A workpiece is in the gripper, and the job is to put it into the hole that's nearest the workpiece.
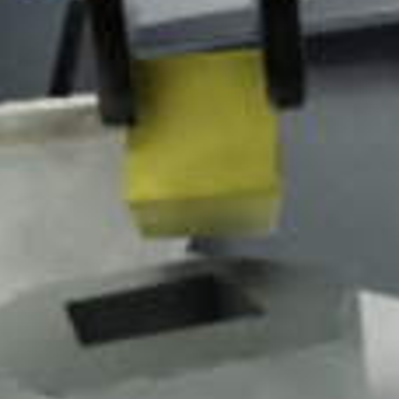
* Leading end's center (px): (206, 220)
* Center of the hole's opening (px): (157, 306)
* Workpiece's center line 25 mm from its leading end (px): (202, 100)
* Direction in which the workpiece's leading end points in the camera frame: [0.06, 0.90, -0.43]
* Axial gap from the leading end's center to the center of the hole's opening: 10 mm
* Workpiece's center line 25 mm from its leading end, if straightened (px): (194, 90)
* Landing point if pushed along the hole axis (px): (211, 275)

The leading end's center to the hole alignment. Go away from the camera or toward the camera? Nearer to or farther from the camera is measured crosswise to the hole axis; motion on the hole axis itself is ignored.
Toward

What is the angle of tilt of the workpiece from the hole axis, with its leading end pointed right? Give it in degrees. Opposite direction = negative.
-4

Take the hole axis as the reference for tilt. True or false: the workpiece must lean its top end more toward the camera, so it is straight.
True

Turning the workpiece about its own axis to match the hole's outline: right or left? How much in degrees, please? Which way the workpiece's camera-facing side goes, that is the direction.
Right, 16 deg
